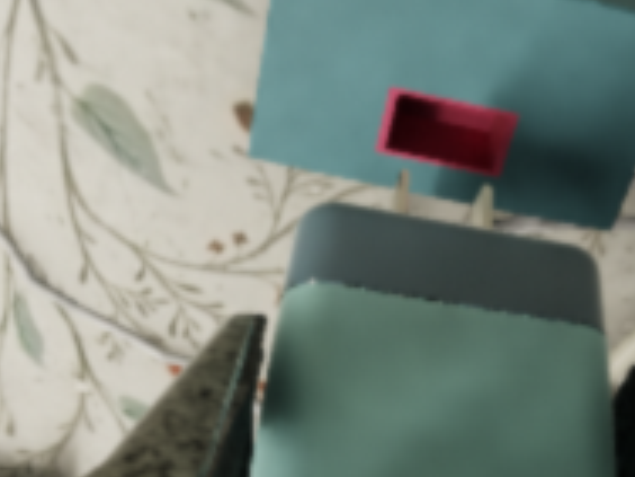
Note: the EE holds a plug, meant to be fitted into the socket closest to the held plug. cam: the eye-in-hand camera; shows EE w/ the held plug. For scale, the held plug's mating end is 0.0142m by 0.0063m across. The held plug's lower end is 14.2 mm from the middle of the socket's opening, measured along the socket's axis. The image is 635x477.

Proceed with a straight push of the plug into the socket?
No. Tilt the plug's rear end 16 degrees toward the camera, pivoting on its leading end. Then push it straight in.

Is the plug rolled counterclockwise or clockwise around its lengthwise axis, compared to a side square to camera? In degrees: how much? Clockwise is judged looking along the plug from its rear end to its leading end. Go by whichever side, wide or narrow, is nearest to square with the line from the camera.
13 degrees clockwise

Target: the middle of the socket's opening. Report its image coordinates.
(446, 133)

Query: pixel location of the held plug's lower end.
(442, 185)

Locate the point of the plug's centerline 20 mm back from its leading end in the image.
(436, 296)

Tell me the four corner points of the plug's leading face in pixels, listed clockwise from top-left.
(401, 163), (492, 181), (481, 206), (392, 189)

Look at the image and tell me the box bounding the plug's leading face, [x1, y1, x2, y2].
[392, 163, 492, 206]

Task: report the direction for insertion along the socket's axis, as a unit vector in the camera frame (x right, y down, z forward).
[0.05, -0.44, 0.90]

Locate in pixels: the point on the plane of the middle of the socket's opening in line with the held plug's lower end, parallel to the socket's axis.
(443, 138)
